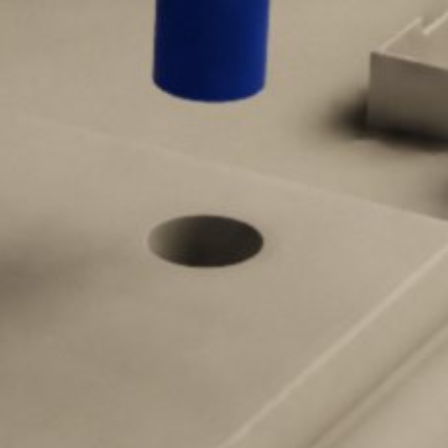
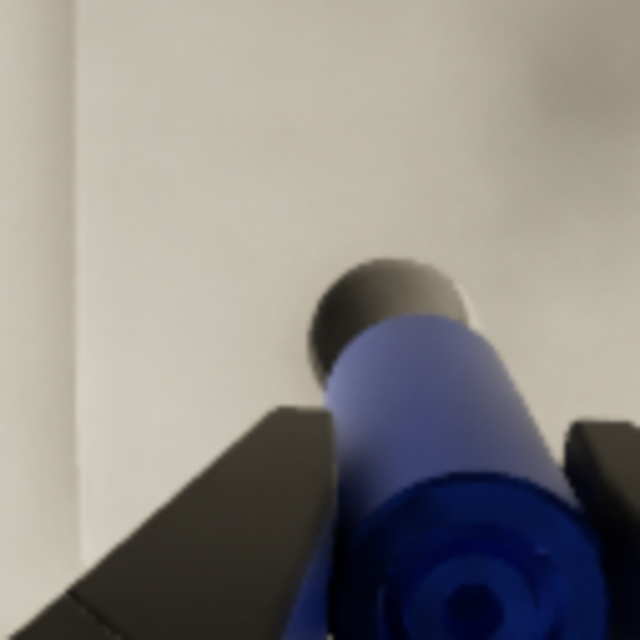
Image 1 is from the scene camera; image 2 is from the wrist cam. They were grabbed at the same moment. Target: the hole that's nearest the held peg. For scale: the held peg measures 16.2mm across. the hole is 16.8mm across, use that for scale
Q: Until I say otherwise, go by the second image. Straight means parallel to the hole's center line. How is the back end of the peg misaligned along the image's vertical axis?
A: Tilted down
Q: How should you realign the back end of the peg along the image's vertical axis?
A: Tilt it up
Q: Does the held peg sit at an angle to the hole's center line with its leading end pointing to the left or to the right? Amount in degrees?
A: 0°
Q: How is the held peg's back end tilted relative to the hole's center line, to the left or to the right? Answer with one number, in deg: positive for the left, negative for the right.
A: 0
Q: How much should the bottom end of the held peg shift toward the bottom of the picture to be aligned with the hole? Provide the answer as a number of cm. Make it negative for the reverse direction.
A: -0.24
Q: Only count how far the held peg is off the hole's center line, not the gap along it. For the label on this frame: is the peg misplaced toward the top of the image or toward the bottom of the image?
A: Bottom
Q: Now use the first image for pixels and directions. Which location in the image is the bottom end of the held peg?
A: (208, 83)
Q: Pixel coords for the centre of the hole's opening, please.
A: (204, 240)
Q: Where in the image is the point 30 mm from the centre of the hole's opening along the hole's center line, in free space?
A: (208, 51)
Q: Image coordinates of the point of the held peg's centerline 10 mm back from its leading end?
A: (212, 17)
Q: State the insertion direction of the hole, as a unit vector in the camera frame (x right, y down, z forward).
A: [-0.01, 0.88, 0.47]
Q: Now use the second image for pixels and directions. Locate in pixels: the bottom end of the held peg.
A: (418, 407)
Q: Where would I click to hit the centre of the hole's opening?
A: (394, 343)
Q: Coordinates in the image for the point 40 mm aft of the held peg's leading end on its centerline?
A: (459, 563)
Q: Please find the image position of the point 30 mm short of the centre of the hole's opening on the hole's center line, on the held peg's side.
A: (409, 391)
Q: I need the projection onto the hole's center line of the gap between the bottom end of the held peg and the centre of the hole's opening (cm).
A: 2.38 cm
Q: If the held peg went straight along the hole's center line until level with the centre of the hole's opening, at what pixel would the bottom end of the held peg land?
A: (405, 367)
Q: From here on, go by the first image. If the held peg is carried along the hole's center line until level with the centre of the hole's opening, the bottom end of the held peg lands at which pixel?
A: (205, 232)
